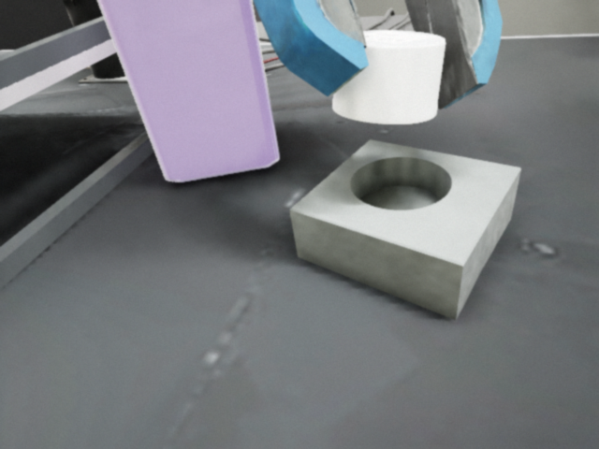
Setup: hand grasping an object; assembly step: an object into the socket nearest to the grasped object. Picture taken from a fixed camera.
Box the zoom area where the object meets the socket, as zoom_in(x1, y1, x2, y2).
zoom_in(210, 0, 510, 300)
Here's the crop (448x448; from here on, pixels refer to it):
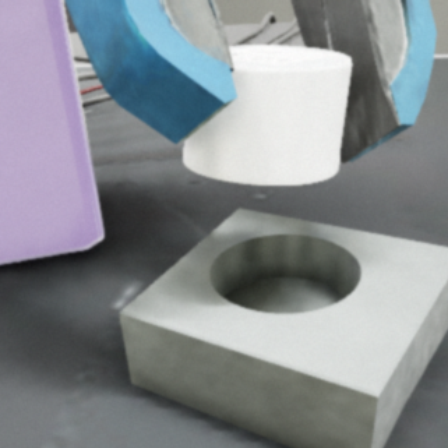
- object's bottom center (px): [259, 163]
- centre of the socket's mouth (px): [283, 270]
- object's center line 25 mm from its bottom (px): [268, 63]
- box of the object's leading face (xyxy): [183, 143, 338, 187]
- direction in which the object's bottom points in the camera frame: [0.01, 0.86, 0.52]
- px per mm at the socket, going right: 3.5
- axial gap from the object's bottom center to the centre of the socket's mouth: 32.4 mm
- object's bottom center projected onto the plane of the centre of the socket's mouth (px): [260, 266]
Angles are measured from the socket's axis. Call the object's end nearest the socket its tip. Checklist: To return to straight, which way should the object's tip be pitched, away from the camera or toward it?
The tip should be pitched 7° away from the camera.
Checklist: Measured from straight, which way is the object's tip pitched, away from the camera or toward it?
The tip is pitched 7° toward the camera.
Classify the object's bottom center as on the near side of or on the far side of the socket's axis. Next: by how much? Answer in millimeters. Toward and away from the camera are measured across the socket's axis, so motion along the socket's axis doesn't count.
far side, 2.6 mm
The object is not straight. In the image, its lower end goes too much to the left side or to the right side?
left
